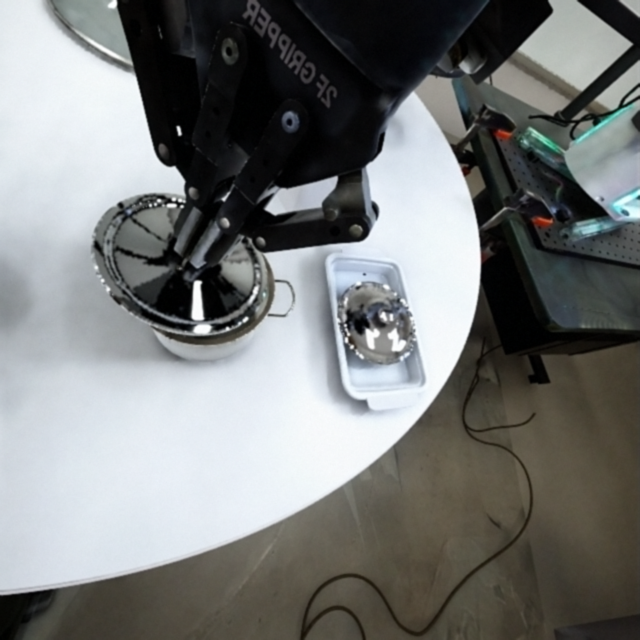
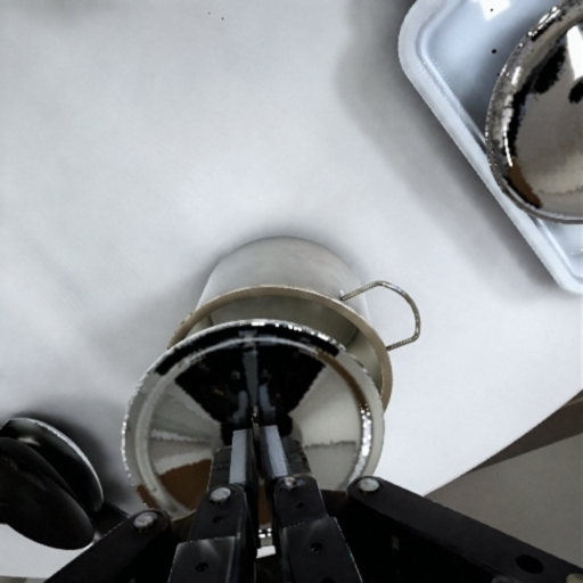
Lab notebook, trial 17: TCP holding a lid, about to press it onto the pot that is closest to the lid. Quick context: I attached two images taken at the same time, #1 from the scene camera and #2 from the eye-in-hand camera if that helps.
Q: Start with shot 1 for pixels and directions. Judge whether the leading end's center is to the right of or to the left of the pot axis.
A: left
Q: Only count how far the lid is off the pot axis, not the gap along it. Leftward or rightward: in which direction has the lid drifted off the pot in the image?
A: Leftward
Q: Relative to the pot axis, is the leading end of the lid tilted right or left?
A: left
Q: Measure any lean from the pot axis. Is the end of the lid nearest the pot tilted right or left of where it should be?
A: left
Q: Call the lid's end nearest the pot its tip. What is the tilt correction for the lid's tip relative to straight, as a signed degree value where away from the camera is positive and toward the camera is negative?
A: +2°
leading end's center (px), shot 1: (192, 261)
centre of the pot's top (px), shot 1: (207, 279)
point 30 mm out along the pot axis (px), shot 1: (207, 256)
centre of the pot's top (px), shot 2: (277, 387)
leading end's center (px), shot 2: (257, 440)
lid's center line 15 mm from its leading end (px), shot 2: (259, 465)
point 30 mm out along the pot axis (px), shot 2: (272, 441)
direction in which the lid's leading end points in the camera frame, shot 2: [-0.12, -0.28, 0.95]
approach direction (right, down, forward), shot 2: [0.03, -0.47, 0.88]
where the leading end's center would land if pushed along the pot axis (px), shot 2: (262, 398)
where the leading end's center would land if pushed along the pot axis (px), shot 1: (194, 279)
